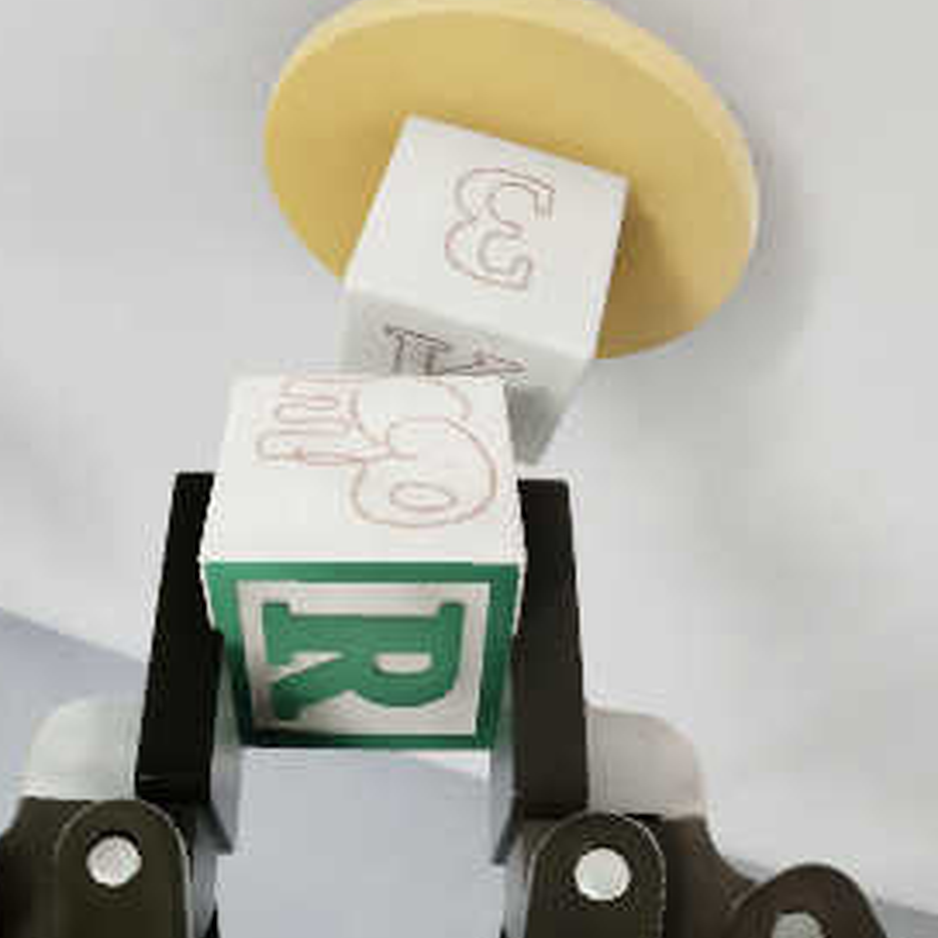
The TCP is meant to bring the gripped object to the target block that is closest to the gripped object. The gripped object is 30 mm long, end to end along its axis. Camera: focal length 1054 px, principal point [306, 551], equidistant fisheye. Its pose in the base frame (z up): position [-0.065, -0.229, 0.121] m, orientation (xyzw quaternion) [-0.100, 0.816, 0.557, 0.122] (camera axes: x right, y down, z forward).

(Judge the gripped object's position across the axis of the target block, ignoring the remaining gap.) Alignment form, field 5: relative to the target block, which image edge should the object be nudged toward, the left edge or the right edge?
Right edge
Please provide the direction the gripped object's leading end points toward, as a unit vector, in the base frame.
[0.21, 0.42, -0.88]
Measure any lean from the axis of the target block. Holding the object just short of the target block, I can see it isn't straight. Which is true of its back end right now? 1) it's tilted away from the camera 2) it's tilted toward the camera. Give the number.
2
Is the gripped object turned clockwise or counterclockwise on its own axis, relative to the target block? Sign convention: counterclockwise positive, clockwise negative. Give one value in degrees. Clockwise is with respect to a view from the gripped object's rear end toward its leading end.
10
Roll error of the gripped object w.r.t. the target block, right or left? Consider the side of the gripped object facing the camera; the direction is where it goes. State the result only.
left
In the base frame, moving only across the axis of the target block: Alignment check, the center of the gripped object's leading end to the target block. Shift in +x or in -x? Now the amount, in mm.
6 mm -x
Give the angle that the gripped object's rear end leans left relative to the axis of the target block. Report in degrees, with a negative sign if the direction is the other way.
-11
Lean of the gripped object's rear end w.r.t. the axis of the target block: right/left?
right
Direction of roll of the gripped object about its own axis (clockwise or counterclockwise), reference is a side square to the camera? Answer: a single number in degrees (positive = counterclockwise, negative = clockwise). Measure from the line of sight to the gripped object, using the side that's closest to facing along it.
2
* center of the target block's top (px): [448, 385]
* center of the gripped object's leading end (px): [370, 474]
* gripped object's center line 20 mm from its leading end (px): [366, 593]
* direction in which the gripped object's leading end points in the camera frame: [0.07, -0.69, 0.72]
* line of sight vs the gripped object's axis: 39°
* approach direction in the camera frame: [0.31, -0.88, 0.35]
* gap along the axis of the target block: 15 mm
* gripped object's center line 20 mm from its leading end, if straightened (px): [320, 624]
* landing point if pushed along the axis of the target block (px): [403, 375]
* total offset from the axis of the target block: 6 mm
